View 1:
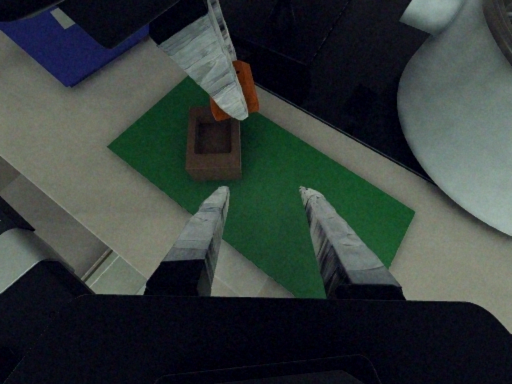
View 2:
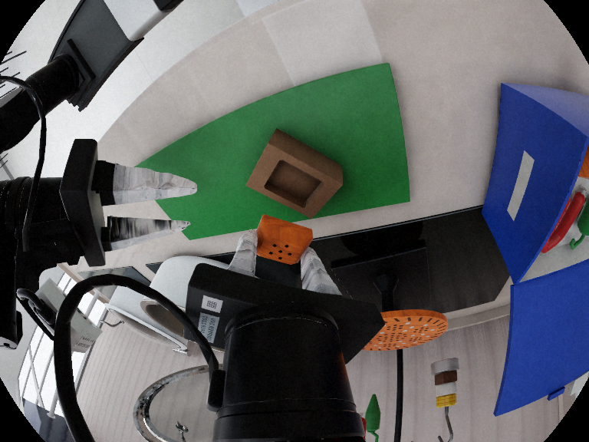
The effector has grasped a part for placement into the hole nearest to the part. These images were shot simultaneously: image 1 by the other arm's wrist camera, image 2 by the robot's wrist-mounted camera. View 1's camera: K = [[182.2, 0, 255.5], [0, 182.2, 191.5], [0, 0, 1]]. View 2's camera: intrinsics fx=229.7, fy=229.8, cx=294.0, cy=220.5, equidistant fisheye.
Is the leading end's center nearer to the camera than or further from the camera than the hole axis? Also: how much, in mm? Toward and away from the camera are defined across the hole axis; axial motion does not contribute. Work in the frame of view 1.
4.0 mm further

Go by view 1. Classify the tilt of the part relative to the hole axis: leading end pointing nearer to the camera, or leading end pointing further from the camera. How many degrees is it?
5.8° nearer

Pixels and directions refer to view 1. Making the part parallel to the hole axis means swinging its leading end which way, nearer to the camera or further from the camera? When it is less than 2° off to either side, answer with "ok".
Further

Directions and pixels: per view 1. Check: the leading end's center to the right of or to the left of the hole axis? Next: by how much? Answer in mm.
26.2 mm right

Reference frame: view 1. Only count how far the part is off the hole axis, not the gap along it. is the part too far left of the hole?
no

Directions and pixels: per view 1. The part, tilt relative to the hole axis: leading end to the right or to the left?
Right

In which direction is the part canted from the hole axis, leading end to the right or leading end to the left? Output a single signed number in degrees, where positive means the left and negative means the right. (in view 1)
-8.5

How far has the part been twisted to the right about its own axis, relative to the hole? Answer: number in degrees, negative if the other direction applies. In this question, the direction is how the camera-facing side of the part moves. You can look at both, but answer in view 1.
7.3

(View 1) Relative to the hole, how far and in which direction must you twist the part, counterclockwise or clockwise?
Twist it 7.3° clockwise.
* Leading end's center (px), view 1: (234, 98)
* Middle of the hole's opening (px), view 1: (213, 134)
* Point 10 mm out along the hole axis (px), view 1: (211, 127)
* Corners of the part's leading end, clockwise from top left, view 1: (212, 85), (250, 75), (259, 112), (217, 122)
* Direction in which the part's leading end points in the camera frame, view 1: [0.14, 0.35, 0.93]
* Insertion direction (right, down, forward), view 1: [-0.03, 0.29, 0.96]
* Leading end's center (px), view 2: (281, 235)
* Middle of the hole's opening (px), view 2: (293, 185)
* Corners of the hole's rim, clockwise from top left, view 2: (280, 158), (325, 183), (304, 208), (263, 187)
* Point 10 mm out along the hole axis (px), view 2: (291, 192)
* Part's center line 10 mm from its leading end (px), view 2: (280, 243)
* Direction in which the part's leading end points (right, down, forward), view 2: [0.00, -0.63, 0.78]
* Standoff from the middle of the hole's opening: 37.5 mm
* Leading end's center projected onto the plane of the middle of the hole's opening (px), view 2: (288, 206)
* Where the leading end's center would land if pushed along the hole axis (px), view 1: (237, 126)
